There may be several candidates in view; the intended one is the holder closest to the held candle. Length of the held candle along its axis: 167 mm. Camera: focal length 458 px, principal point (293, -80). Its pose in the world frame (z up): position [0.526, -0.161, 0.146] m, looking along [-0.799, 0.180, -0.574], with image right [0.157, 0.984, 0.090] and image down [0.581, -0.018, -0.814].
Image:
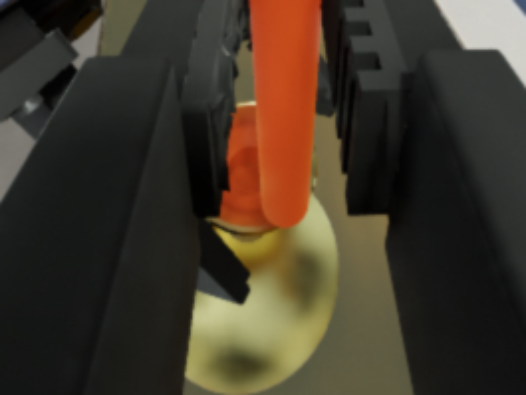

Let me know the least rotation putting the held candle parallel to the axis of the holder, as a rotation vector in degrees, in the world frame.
[-5, -1, 0]
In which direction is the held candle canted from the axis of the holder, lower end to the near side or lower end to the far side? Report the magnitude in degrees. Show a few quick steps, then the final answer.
If it were straight, the held candle would be seen about 24° from end-on
It's seen about 22° from end-on
Its back end leans 24 - 22 = 2° to the near side, so its lower end points to the far side
Answer: far side, 2°
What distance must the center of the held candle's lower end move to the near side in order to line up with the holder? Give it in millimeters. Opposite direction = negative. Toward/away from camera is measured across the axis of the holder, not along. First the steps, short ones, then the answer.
Lower end at (285, 203), holder at (251, 159)
Gap along the axis ≈ 0.5 mm
Pushed straight in, it lands at (285, 204)
Its miss has a component of 40.5 px to the near side
Scale that way ≈ 4.05 px/mm
Offset = 40.5 / 4.05 = 10.0 mm
Answer: -10.0
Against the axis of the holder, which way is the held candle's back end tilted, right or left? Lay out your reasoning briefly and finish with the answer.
Lower end at (285, 203)
50 mm back along its center line: (285, 83)
If it were straight, that would be at (306, 78)
The difference has a component of 20.5 px left
At about 5.45 px/mm, that's 20.5 / 5.45 = 3.8 mm
Its back end leans asin(3.8 / 50) = 4° that way, so its lower end points right
Answer: left
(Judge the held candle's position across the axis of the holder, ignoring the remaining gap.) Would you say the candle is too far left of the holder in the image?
No
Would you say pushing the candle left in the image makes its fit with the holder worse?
No
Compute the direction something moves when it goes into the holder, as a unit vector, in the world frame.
[0.00, 0.00, -1.00]
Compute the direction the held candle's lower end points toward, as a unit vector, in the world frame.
[-0.01, 0.08, -1.00]
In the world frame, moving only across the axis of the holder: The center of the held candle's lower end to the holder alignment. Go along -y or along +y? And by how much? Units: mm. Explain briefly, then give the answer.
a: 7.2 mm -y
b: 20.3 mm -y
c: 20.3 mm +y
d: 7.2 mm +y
Move right ≈ -9.8 mm, along [0.23, 0.97, 0.00]
Move to the far side ≈ 10.0 mm, along [-0.97, 0.23, 0.00]
y: -9.8 × 0.97 + 10.0 × 0.23 = -7.2 mm
Answer: a
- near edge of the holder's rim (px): (242, 223)
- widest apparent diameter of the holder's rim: 118 px
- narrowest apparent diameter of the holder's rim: 114 px
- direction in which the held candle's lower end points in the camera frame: [-0.01, 0.80, 0.59]
